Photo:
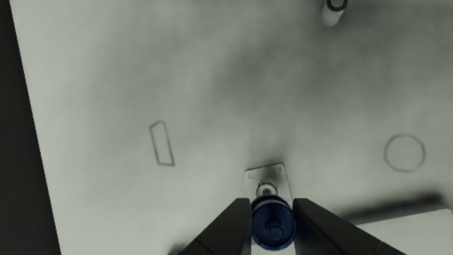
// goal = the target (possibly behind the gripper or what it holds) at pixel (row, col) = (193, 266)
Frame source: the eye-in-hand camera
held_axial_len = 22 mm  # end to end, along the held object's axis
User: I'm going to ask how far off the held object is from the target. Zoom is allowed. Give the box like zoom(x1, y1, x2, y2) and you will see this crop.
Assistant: zoom(220, 155, 320, 255)
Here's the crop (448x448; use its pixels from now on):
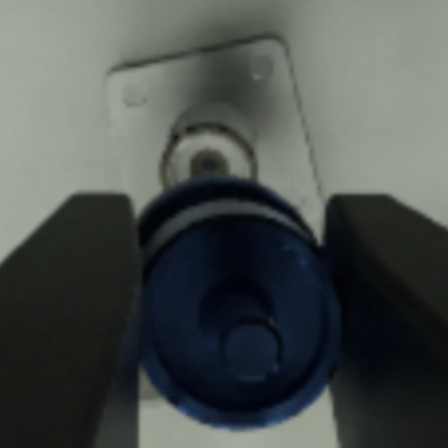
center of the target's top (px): (208, 173)

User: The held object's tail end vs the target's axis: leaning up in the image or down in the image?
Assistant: up

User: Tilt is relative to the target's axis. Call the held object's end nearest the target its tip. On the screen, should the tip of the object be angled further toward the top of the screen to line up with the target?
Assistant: Yes

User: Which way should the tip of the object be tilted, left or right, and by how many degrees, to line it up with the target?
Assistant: Right, 6 degrees
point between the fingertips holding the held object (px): (209, 268)

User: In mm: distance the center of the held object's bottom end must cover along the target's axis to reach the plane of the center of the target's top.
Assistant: Unclear from nearly end-on: probably 15 to 30 mm. A side view would settle it.
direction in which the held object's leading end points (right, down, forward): [0.04, 0.06, 1.00]

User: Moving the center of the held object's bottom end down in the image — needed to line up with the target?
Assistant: no

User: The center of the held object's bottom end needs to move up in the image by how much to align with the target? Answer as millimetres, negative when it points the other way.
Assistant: +3
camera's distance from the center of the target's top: 13.7 cm
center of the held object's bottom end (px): (219, 276)
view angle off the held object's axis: 12°
